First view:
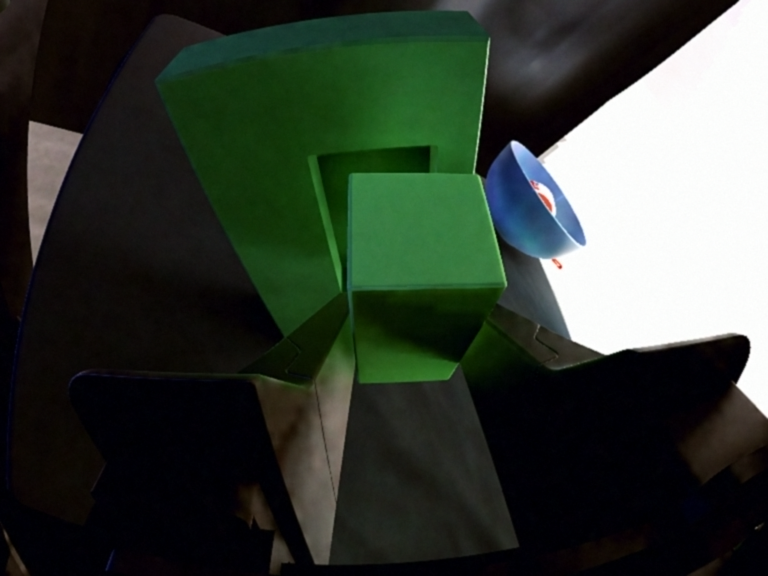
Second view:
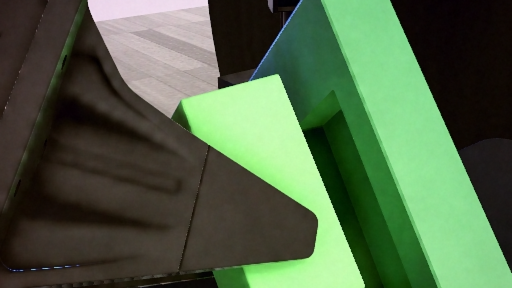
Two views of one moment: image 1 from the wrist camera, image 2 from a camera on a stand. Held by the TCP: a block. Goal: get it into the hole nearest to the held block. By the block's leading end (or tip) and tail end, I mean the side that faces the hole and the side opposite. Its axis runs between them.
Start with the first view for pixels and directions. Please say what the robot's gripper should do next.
Tilt the block's tail end 5° toward the camera, pivoting on its leading end. Twist it 5° counterclockwise, as seen from its tail end. Move the block 6.9 mm left and 9.1 mm away from the camera. Then guide it straight in.
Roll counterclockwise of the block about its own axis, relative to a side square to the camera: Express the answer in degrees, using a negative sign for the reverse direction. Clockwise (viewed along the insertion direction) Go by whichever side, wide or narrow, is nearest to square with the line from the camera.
-7
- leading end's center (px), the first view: [405, 250]
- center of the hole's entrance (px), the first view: [380, 233]
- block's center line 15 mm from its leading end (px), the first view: [409, 299]
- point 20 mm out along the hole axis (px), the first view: [383, 284]
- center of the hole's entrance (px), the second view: [347, 210]
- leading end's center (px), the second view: [300, 187]
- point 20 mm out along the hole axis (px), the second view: [288, 228]
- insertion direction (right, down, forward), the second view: [0.90, -0.20, 0.39]
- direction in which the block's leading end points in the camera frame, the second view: [0.88, -0.28, 0.39]
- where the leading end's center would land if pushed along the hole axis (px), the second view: [346, 175]
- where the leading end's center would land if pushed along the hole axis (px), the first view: [400, 211]
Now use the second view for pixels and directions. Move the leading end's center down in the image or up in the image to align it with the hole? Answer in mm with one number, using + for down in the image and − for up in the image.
+10.1
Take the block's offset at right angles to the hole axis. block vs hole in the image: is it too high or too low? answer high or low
high
